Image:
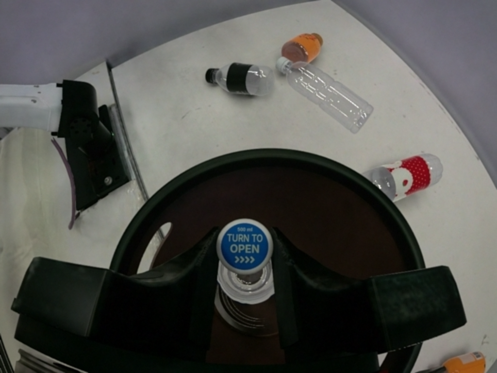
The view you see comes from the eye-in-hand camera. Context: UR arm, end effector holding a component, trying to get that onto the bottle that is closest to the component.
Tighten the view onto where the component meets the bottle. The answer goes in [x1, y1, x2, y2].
[190, 200, 310, 320]
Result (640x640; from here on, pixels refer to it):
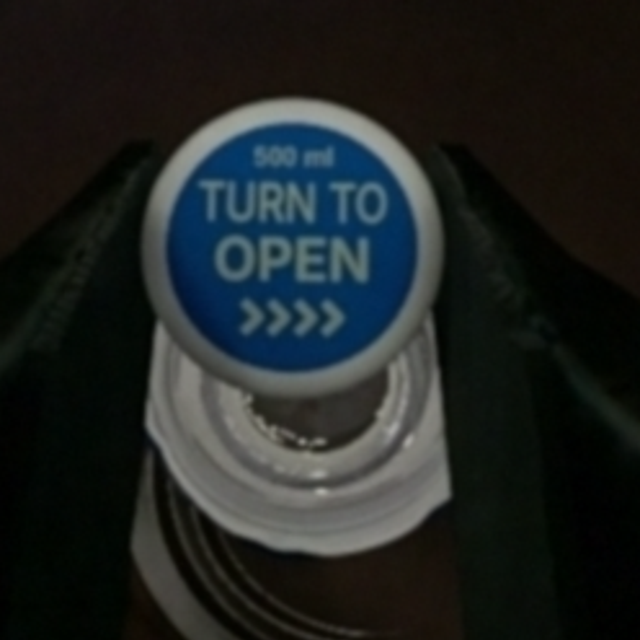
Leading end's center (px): (295, 257)
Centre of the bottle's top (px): (311, 382)
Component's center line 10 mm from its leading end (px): (292, 250)
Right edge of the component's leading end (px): (437, 256)
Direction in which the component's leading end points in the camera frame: [0.01, 0.31, 0.95]

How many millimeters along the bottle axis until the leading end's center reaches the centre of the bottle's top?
Unclear from nearly end-on: probably 18 to 36 mm. A look from the side would settle it.
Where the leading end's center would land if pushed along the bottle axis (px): (300, 274)

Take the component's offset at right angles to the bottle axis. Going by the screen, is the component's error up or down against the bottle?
The error is up on the screen.

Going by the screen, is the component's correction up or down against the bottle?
The correction is down on the screen.

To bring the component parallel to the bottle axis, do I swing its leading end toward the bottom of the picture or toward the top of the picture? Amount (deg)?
1° down

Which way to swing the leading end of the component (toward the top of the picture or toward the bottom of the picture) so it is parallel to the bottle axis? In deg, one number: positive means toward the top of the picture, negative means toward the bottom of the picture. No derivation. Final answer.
-1

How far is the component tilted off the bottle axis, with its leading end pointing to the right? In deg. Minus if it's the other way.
0
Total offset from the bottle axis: 13.8 mm
